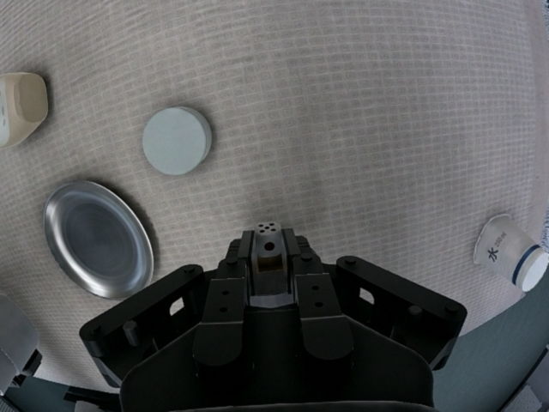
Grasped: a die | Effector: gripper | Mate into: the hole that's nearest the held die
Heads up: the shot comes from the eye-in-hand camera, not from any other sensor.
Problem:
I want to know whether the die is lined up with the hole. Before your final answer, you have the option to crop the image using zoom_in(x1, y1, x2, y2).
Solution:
zoom_in(230, 210, 330, 310)
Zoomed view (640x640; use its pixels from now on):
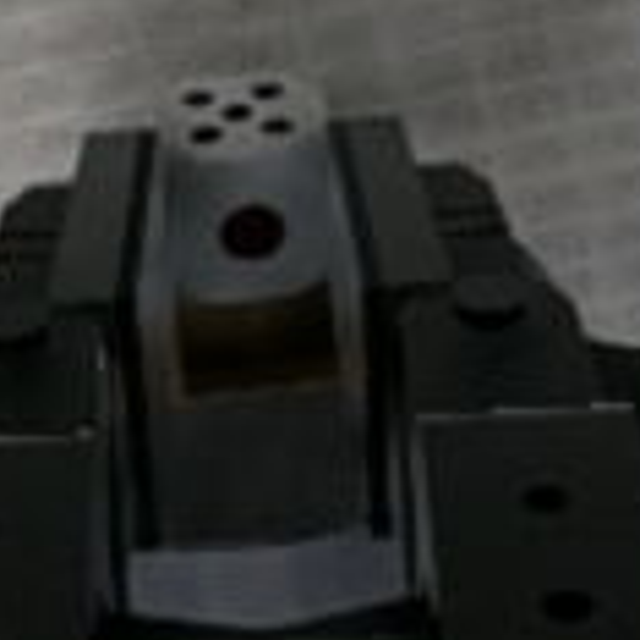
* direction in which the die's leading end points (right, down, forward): [0.04, 0.90, 0.43]
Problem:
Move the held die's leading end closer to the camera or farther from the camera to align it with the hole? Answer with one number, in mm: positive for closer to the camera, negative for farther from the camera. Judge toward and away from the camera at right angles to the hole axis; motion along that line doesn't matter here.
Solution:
-7.5
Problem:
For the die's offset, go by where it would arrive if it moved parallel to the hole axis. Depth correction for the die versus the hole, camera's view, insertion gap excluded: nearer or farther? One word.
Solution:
farther
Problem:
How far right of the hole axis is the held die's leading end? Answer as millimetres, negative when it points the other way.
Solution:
0.5
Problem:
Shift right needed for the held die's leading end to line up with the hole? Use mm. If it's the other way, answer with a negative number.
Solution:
-0.5
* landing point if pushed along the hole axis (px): x=266, y=378
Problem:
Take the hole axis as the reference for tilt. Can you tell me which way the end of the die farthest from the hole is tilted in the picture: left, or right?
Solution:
Right
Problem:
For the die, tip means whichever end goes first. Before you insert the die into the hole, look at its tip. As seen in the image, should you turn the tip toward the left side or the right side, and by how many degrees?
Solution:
The right side, 4.5 degrees
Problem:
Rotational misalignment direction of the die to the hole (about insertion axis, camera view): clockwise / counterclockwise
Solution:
counterclockwise
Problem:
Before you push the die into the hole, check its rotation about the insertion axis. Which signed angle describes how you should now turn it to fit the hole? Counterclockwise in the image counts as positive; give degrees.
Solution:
-6.3°
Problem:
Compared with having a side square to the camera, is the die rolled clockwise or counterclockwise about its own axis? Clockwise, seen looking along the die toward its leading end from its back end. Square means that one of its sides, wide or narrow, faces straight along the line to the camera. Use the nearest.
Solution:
counterclockwise
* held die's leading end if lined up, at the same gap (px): x=235, y=220
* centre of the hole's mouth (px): x=255, y=338
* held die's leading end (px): x=246, y=257
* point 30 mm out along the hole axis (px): x=213, y=85
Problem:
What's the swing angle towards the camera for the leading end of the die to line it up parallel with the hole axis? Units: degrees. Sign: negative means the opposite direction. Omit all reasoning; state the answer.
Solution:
3.7
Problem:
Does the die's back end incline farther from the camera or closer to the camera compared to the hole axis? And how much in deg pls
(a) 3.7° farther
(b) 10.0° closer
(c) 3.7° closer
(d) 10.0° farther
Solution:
c
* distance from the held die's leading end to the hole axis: 7.6 mm
